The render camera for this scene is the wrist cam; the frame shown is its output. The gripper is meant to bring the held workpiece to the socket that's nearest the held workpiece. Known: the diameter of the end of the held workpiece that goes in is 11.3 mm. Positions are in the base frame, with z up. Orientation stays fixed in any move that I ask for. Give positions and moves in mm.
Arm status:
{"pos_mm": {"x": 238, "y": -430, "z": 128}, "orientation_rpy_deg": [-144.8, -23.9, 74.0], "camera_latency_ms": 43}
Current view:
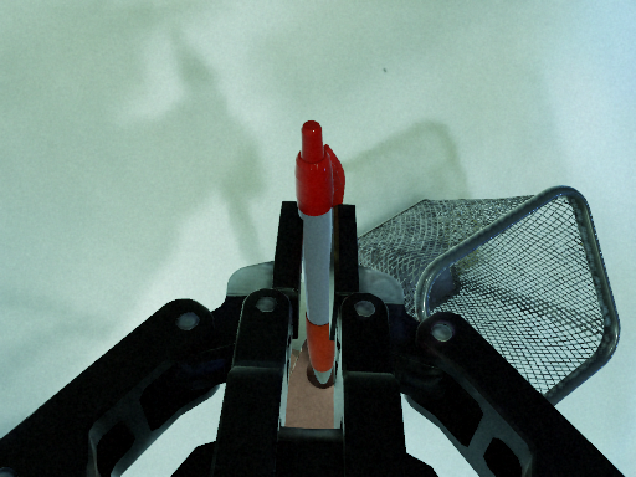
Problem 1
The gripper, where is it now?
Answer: {"x": 238, "y": -430, "z": 128}
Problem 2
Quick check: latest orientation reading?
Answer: [-144.8, -23.9, 74.0]
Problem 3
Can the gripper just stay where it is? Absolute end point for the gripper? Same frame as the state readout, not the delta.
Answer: {"x": 238, "y": -430, "z": 128}
